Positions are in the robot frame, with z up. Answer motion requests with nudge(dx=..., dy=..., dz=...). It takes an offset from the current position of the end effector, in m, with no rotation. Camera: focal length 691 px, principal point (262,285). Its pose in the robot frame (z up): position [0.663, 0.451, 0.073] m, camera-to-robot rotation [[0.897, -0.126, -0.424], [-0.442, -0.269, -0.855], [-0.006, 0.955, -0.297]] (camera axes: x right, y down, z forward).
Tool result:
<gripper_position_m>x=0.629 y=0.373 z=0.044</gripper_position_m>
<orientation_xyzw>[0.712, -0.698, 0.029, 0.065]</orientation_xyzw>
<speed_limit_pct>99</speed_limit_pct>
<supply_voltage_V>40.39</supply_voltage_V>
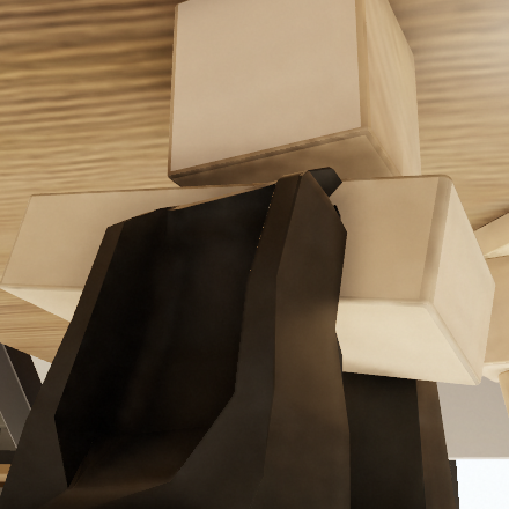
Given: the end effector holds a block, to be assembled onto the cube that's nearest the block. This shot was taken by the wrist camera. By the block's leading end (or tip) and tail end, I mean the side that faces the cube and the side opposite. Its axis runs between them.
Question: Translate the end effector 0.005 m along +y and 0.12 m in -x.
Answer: nudge(dx=-0.120, dy=0.005, dz=0.000)
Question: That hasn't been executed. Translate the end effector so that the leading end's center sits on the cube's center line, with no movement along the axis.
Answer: nudge(dx=0.003, dy=-0.009, dz=0.000)
